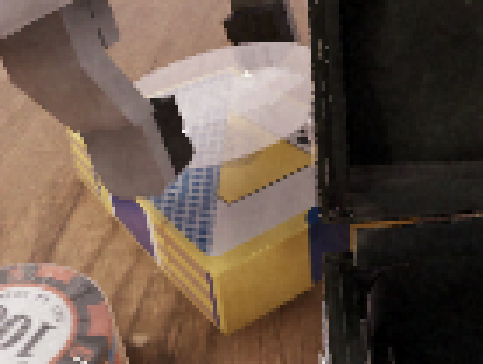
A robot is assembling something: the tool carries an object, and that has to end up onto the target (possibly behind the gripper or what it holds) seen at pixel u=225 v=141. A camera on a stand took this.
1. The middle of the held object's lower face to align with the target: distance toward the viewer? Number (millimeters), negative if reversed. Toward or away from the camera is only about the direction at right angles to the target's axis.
0.1
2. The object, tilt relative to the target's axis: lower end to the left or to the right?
Right
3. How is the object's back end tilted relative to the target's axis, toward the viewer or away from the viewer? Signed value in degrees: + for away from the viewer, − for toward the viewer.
5
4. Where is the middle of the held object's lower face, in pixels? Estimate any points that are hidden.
(219, 115)
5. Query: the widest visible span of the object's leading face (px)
218 px
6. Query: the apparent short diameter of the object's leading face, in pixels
81 px
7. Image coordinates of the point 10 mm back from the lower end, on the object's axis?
(209, 82)
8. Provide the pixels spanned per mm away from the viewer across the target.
1.7
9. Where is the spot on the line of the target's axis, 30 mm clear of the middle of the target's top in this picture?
(213, 42)
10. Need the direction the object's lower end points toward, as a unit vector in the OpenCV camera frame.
[0.24, 0.93, 0.28]
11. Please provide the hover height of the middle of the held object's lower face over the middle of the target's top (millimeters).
8.4 mm
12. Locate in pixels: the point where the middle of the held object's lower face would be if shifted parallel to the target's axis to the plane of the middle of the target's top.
(222, 141)
